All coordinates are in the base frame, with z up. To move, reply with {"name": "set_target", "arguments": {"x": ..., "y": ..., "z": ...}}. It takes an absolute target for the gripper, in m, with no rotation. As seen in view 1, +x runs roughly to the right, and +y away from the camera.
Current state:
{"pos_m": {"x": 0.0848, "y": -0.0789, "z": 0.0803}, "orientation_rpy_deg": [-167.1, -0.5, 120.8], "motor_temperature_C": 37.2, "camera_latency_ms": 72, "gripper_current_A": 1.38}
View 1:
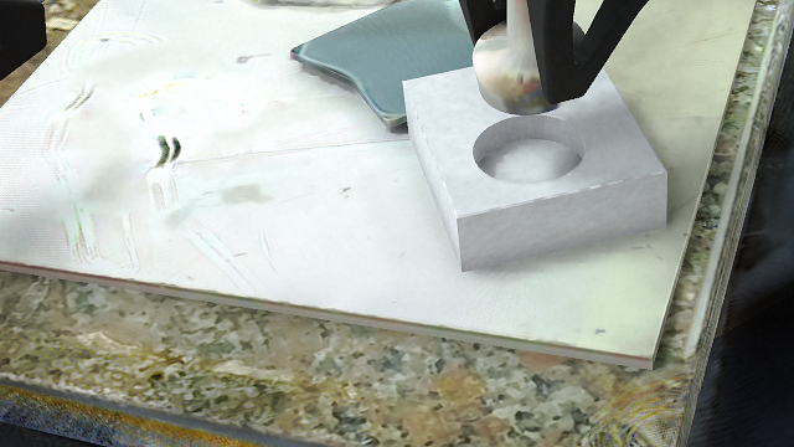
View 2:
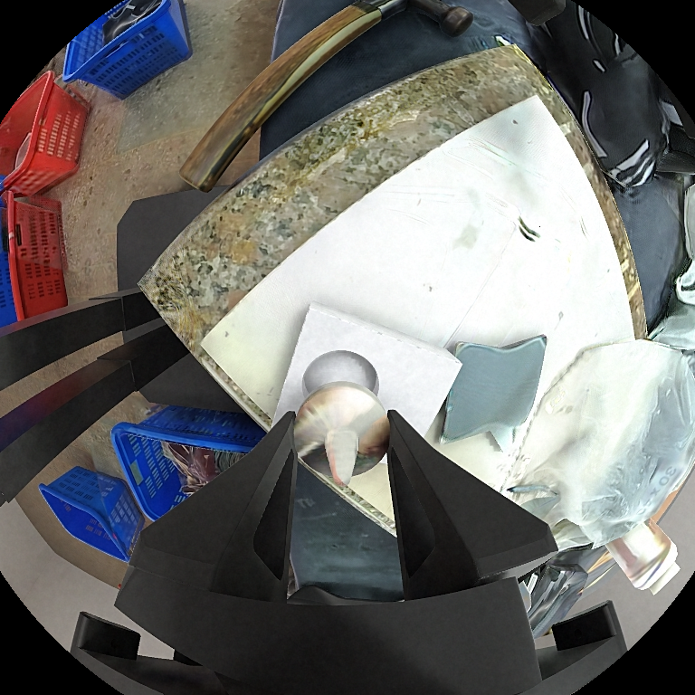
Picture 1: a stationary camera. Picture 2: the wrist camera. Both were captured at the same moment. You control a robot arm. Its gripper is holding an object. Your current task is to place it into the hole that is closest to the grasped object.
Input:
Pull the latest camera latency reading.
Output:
72 ms
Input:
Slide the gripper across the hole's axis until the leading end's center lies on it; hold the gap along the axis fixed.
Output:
{"name": "set_target", "arguments": {"x": 0.0814, "y": -0.0809, "z": 0.0803}}
